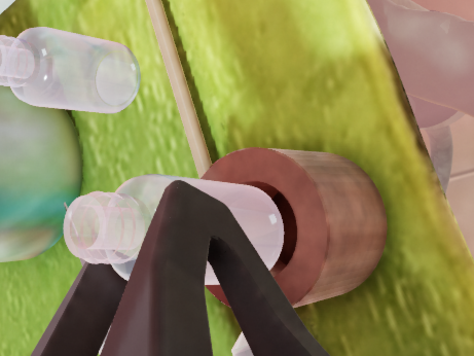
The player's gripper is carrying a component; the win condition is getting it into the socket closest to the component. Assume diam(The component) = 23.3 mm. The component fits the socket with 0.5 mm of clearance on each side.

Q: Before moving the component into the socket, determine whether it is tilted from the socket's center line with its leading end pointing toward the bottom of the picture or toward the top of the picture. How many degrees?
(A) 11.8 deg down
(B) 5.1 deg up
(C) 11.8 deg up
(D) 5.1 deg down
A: D
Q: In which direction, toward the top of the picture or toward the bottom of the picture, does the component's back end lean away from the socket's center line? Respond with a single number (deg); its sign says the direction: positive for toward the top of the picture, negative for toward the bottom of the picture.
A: 5.1
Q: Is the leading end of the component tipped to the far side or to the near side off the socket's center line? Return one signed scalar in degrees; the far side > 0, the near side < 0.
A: -4.8
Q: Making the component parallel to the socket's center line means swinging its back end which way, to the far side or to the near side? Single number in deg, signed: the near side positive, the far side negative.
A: 4.8
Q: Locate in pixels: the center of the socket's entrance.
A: [252, 231]
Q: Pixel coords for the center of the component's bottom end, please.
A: [247, 234]
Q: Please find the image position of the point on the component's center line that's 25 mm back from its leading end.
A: [178, 231]
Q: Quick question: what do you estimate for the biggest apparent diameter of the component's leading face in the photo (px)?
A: 94
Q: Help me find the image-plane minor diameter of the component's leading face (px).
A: 75
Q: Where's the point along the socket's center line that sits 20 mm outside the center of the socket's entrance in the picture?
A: [205, 235]
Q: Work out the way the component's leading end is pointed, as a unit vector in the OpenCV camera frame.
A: [0.61, 0.08, 0.79]
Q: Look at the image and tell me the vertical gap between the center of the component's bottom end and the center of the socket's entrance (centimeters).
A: 0.2
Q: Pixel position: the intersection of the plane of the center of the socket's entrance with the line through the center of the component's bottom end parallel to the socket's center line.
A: [251, 233]
